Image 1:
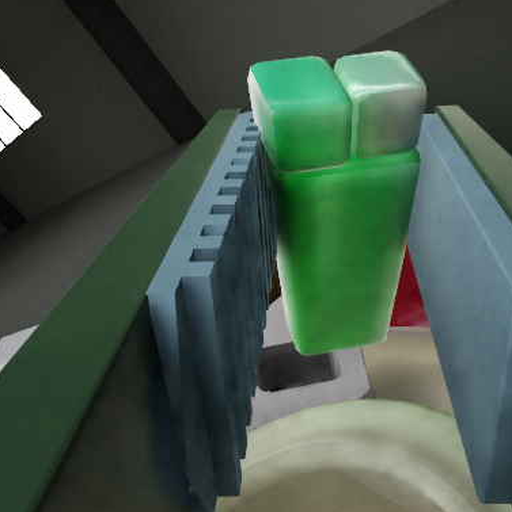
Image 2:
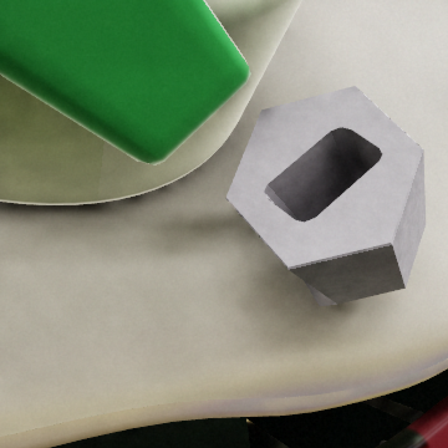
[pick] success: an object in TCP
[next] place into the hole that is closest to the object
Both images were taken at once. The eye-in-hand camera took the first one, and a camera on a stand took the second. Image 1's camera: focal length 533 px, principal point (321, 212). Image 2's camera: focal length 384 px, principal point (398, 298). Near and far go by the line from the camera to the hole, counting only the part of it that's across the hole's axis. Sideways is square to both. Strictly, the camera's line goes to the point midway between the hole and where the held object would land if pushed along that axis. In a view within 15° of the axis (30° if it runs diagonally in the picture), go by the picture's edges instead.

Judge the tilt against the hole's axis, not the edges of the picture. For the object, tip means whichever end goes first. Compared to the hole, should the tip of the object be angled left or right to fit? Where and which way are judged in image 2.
Left.

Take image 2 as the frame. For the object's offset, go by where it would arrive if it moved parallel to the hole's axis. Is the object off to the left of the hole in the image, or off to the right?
It's off to the left.

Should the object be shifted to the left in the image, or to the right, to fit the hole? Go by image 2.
It should be shifted to the right.
